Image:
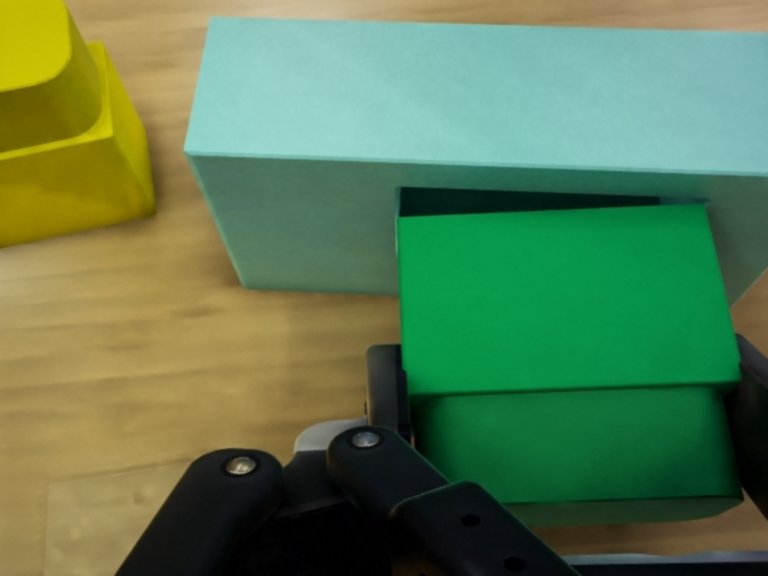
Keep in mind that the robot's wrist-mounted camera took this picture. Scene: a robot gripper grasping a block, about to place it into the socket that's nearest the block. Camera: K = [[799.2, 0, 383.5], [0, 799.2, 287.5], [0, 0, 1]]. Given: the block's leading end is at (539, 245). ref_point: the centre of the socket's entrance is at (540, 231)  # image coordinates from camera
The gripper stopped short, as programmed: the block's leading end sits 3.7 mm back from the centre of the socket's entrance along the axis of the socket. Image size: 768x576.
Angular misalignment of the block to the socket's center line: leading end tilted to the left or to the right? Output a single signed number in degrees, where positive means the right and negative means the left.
-5

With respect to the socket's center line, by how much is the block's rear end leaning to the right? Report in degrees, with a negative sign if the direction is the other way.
5

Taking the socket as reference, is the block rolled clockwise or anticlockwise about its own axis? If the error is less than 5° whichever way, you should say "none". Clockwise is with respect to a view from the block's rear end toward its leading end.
none

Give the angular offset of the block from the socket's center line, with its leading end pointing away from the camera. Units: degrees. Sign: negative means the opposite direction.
-1

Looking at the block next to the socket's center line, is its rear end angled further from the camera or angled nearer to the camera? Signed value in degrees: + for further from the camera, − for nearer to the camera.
1
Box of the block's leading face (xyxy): [396, 202, 706, 282]
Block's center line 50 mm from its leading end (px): (568, 471)
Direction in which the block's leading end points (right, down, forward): [-0.03, -0.91, 0.42]
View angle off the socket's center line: 61°
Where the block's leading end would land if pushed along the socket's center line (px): (539, 231)
